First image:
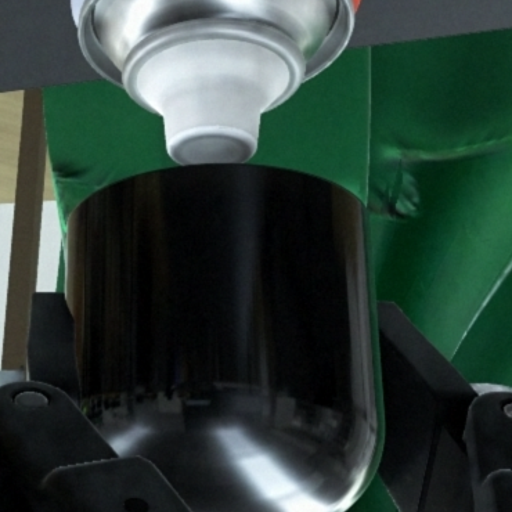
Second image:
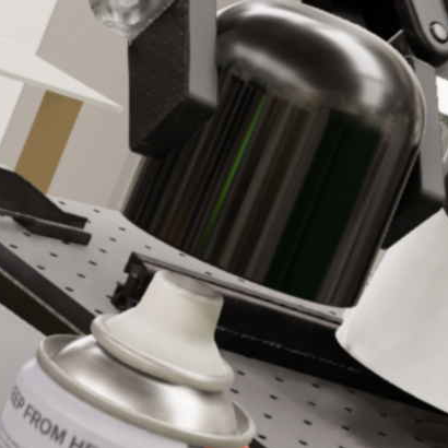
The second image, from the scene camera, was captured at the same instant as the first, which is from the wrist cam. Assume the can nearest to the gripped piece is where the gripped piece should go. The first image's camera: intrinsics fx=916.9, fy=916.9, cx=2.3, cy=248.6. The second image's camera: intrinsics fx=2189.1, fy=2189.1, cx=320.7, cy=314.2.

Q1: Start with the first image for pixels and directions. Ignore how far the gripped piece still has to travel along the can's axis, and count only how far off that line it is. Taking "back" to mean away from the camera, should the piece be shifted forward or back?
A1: forward
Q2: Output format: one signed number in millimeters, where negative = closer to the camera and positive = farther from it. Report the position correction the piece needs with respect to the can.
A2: -10.3
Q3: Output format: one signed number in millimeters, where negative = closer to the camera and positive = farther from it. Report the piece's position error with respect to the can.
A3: 10.3
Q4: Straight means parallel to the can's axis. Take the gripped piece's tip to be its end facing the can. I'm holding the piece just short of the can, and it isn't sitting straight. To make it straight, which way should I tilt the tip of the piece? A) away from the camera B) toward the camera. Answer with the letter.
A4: B
